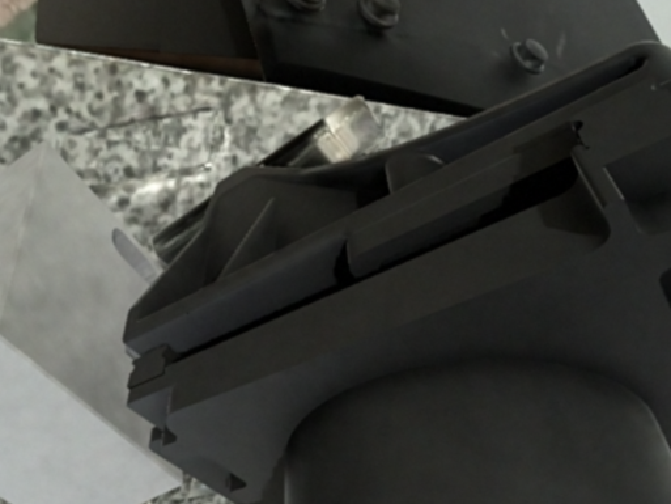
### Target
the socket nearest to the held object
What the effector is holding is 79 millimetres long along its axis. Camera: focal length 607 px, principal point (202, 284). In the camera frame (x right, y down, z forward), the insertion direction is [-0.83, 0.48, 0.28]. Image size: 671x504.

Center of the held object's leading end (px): (173, 262)
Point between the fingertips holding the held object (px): (257, 201)
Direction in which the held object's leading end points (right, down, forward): [-0.78, 0.49, 0.38]
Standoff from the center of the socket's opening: 13.1 mm
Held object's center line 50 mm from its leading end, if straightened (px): (302, 185)
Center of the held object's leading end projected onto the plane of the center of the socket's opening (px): (142, 280)
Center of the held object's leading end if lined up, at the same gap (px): (166, 240)

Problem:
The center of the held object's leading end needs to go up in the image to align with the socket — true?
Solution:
Yes

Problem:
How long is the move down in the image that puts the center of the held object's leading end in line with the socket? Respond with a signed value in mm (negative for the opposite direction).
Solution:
-7.6

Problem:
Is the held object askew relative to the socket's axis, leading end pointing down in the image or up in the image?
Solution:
Down

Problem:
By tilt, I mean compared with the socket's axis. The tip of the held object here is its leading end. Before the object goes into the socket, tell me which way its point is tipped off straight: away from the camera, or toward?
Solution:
Away

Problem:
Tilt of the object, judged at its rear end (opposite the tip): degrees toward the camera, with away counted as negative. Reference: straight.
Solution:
6°

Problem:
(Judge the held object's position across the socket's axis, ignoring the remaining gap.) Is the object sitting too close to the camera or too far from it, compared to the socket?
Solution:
Too close

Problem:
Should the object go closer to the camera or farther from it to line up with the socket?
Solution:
Farther
